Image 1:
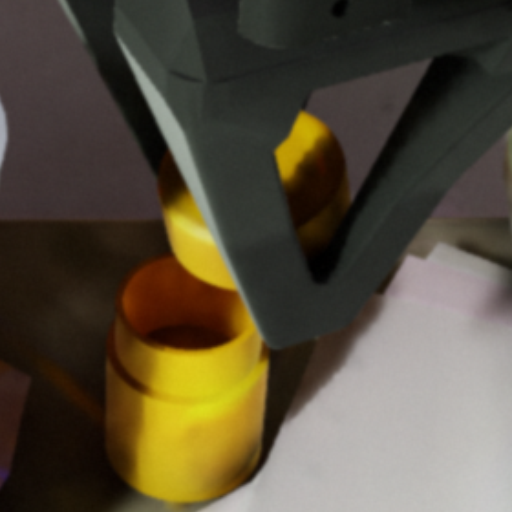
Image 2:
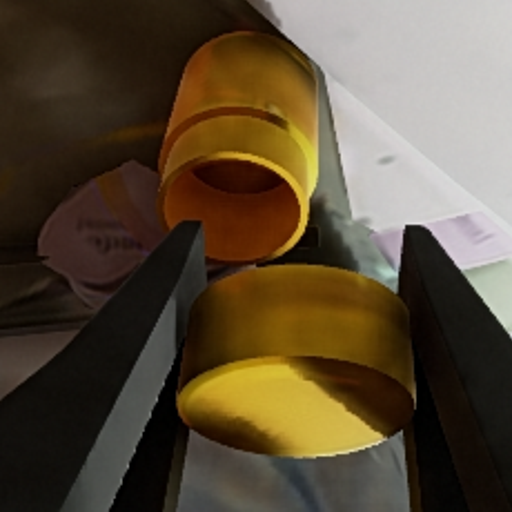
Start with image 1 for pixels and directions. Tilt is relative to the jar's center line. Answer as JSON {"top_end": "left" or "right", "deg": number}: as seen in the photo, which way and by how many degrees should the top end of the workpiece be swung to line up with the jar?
{"top_end": "right", "deg": 11}
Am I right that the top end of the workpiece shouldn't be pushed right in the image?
No
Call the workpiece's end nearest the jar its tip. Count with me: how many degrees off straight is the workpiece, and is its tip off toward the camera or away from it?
5 degrees, away from the camera.
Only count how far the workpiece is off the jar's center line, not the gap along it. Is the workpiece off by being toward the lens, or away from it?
Toward the lens, 7.4 mm.
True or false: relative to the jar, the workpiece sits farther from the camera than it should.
False
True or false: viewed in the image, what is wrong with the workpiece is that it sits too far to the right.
True
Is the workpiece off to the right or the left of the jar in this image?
The right
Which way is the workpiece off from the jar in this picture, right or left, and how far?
Right, 10.2 mm
